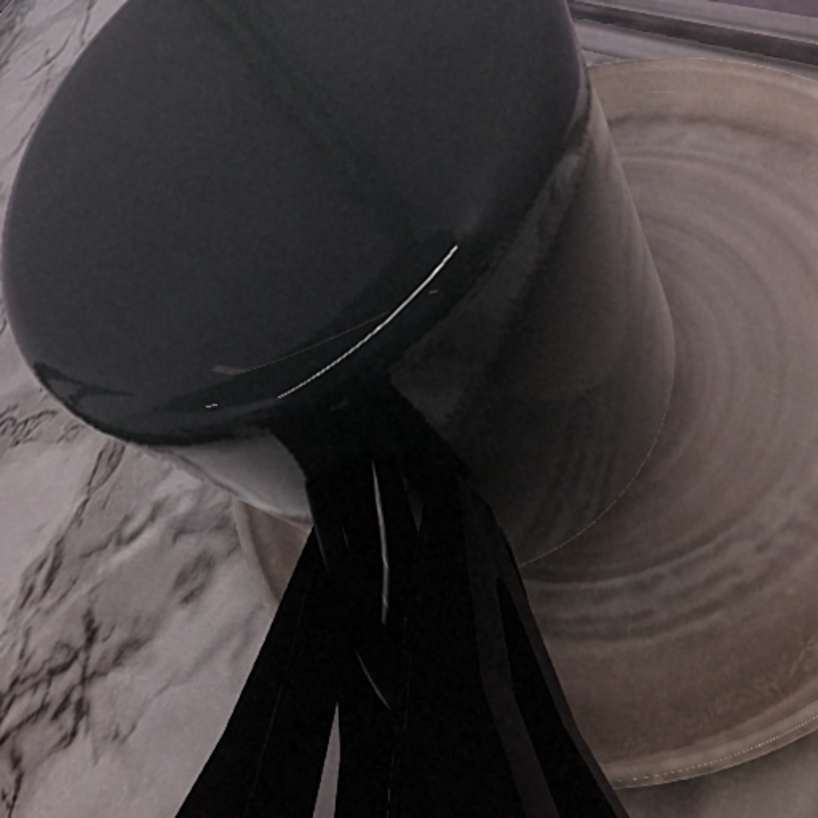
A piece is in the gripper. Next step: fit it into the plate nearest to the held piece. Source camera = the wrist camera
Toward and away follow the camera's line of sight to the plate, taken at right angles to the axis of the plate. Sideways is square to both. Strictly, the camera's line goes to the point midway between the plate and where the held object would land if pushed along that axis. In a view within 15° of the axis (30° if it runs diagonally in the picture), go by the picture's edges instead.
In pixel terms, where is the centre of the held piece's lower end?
[459, 371]
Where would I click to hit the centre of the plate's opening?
[546, 357]
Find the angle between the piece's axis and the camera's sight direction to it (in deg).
31.2°
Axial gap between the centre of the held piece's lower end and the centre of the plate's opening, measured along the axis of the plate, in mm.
11 mm
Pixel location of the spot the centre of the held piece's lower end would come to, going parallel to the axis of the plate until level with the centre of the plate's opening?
[475, 391]
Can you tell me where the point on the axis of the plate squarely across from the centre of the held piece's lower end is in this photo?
[533, 335]
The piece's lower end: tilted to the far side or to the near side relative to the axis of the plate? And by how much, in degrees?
Far side, 3.7°
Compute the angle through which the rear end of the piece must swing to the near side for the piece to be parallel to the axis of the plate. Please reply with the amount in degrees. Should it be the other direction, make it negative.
-3.7
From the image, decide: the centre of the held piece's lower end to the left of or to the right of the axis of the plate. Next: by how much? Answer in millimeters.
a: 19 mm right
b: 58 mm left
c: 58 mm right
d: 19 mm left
d
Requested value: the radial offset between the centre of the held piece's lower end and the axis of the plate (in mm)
19 mm
